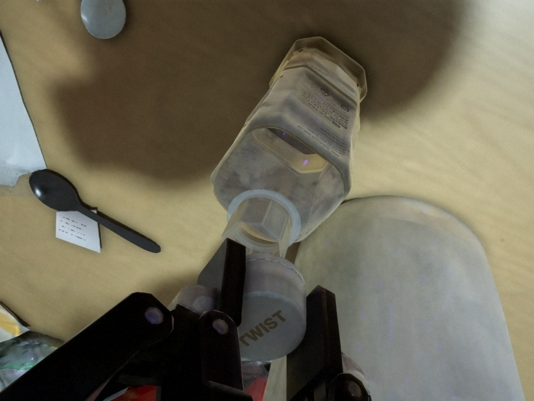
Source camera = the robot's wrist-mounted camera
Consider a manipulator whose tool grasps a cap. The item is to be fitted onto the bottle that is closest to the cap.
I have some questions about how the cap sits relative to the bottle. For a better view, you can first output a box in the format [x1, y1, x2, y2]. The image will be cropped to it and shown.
[210, 190, 380, 360]
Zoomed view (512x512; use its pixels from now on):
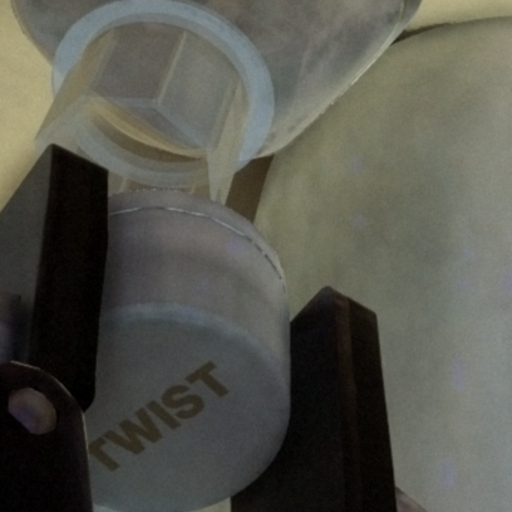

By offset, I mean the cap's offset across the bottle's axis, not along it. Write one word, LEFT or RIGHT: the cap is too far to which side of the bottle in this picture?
RIGHT

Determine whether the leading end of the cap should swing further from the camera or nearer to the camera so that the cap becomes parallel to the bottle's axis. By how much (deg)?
7 degrees nearer

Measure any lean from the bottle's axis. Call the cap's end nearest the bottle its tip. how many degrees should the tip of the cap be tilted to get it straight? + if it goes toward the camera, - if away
+7°
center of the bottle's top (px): (127, 176)
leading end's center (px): (154, 300)
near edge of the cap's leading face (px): (191, 192)
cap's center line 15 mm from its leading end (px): (155, 381)
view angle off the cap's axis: 37 degrees
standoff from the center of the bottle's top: 22.6 mm
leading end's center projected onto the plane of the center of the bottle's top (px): (190, 190)
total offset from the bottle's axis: 8.7 mm
